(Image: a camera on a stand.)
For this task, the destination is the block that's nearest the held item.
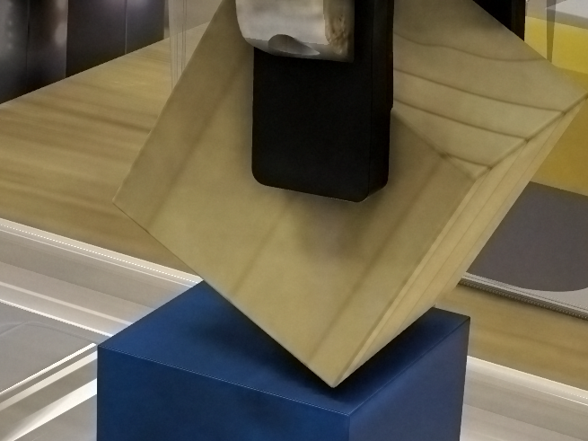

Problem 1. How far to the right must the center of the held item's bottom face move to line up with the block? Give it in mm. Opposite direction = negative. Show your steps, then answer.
Leading end at [289, 248], block at [289, 329]
Gap along the axis ≈ 15.9 mm
Pushed straight on, it lands at [285, 326]
Its miss has a component of 4.2 px to the left
Scale that way ≈ 5.32 px/mm
Offset = 4.2 / 5.32 = 0.8 mm
=> 0.8
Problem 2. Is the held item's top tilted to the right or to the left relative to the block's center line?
Right
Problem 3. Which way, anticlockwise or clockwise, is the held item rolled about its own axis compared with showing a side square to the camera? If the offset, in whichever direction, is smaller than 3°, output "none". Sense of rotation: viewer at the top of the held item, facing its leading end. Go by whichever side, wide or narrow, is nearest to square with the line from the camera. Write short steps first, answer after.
Across its leading end, its midline runs from [183, 160] to [396, 337]
Square to the camera, that would run from [169, 173] to [407, 323]
So it's rolled about 13° clockwise
=> Clockwise
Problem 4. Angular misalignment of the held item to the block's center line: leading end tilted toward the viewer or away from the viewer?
Away
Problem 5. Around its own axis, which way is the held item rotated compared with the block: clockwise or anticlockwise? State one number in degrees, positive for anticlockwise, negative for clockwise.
0
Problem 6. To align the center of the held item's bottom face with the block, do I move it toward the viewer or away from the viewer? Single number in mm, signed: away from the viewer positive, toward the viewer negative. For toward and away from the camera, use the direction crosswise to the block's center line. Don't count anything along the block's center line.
-1.4
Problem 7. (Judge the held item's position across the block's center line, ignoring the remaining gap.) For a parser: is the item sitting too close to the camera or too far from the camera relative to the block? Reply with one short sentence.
It is too far from the camera.
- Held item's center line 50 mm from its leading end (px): [418, 42]
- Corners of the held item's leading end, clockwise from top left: [109, 203], [251, 122], [453, 289], [332, 390]
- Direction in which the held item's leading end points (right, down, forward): [-0.46, 0.68, 0.57]
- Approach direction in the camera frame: [-0.06, 0.91, 0.41]
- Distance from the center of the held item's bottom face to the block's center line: 1.6 mm
